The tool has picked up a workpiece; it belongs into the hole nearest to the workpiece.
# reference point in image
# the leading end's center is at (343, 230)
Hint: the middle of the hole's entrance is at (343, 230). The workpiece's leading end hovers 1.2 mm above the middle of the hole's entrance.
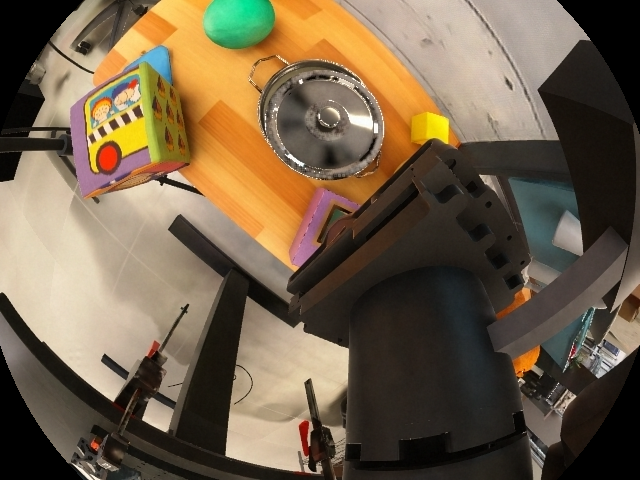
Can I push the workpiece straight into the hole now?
Yes. It's lined up and straight, so slide it straight in.
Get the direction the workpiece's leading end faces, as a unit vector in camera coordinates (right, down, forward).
[-0.19, -0.28, 0.94]
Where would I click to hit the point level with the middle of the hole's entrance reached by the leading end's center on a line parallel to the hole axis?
(342, 230)
